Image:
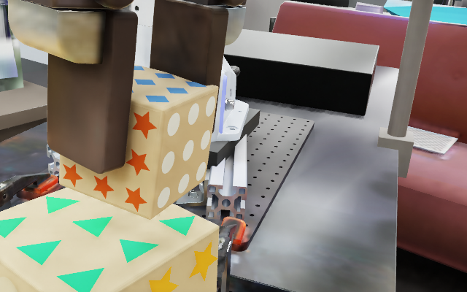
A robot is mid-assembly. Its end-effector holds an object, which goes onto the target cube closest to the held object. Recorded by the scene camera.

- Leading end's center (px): (136, 183)
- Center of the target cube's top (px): (93, 223)
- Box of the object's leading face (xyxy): [57, 152, 206, 222]
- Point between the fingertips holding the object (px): (136, 141)
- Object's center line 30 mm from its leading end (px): (144, 81)
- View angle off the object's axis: 62.4°
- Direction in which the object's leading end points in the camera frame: [-0.15, 0.92, 0.37]
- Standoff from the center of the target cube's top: 1.66 cm
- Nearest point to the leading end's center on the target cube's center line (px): (91, 174)
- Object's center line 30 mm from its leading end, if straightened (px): (135, 80)
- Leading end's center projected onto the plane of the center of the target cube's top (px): (136, 233)
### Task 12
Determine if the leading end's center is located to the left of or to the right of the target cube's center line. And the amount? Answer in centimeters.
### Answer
Right, 1.24 cm
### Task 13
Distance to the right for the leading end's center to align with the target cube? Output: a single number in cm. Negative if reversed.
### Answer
-1.24
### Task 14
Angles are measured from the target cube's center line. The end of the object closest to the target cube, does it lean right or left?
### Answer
It leans left.
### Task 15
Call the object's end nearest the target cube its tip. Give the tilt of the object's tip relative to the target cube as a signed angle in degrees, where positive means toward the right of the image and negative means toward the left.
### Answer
-4.0°
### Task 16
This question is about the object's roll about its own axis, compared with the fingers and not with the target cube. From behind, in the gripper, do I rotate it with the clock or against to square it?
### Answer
with
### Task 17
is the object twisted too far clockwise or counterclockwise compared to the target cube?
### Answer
counterclockwise
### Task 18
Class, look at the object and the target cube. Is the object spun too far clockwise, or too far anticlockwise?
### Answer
anticlockwise
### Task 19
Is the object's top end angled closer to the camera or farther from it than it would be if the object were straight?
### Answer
It's angled closer to the camera.
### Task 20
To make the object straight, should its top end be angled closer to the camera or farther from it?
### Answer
It should be angled farther from the camera.
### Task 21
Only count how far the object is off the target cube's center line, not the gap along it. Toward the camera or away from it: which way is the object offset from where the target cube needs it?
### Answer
Toward
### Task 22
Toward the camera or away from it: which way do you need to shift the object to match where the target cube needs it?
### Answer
Away
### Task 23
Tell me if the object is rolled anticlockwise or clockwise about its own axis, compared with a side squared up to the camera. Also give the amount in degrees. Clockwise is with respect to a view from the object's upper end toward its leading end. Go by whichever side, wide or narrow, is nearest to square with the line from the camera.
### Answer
Clockwise, 33.3°
